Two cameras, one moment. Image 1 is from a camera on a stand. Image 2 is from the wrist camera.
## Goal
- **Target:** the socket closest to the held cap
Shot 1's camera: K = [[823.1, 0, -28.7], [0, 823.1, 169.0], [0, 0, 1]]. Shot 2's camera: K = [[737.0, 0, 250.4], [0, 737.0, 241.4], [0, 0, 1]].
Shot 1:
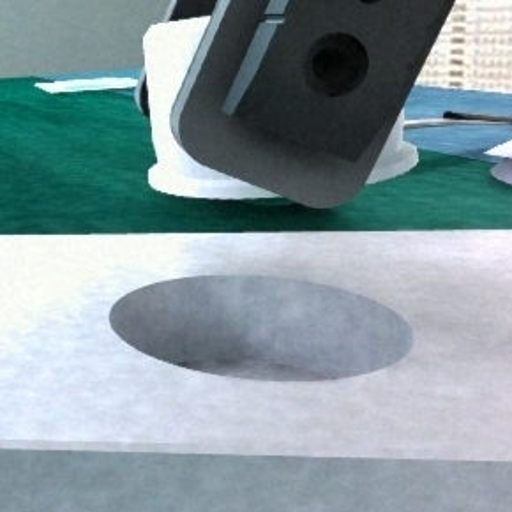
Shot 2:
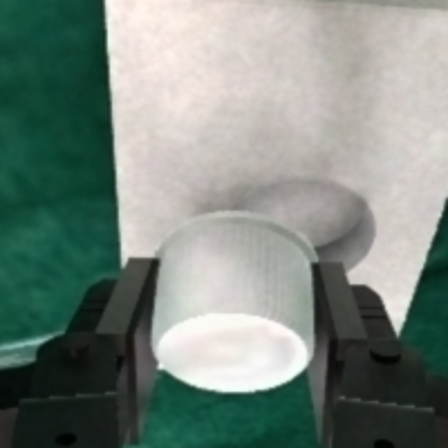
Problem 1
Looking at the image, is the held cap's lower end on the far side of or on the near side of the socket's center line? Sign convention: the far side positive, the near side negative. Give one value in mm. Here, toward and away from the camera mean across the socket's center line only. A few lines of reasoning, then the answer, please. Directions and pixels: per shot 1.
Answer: Shot 1: leading end at [276, 169], socket at [253, 319]
Shot 2: leading end at [235, 265], socket at [299, 235]
Let g be the gap along the axis, d the offset away from shot 1's camera, and s the offset to the right in shot 1
s ≈ 2.5 mm
In shot 1 it looks 20.7 mm out along the axis: 0.94 g + 0.35 d = 20.7
In shot 2 it looks -13.8 mm across the axis (right is positive): -0.93 d + 0.37 s = -13.8
Solving: g = 16.1 mm, d = 15.8 mm
Answer: 15.8
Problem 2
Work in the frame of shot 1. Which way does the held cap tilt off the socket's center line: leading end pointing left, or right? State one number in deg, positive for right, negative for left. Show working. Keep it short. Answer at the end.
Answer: Leading end at [276, 169]
10 mm back along its center line: [269, 97]
If it were straight, that would be at [277, 97]
The difference has a component of 8.2 px left
At about 7.79 px/mm, that's 8.2 / 7.79 = 1.1 mm
Its back end leans asin(1.1 / 10) = 6° that way, so its leading end points right
Answer: 6
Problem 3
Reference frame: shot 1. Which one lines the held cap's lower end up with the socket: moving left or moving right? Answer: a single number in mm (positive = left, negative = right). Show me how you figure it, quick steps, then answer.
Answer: Leading end at [276, 169], socket at [253, 319]
Gap along the axis ≈ 16.2 mm
Pushed straight in, it lands at [273, 280]
Its miss has a component of 20.1 px right
Scale that way ≈ 7.93 px/mm
Offset = 20.1 / 7.93 = 2.5 mm
Answer: 2.5
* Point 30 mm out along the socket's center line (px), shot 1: [256, 80]
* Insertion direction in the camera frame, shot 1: [0.05, 0.98, 0.18]
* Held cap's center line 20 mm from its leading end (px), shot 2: [232, 346]
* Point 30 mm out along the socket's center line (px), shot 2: [306, 337]
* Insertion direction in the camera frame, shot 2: [0.00, -0.70, 0.71]
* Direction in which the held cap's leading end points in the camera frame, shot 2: [0.02, -0.77, 0.64]
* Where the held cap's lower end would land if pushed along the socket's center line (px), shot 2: [236, 213]
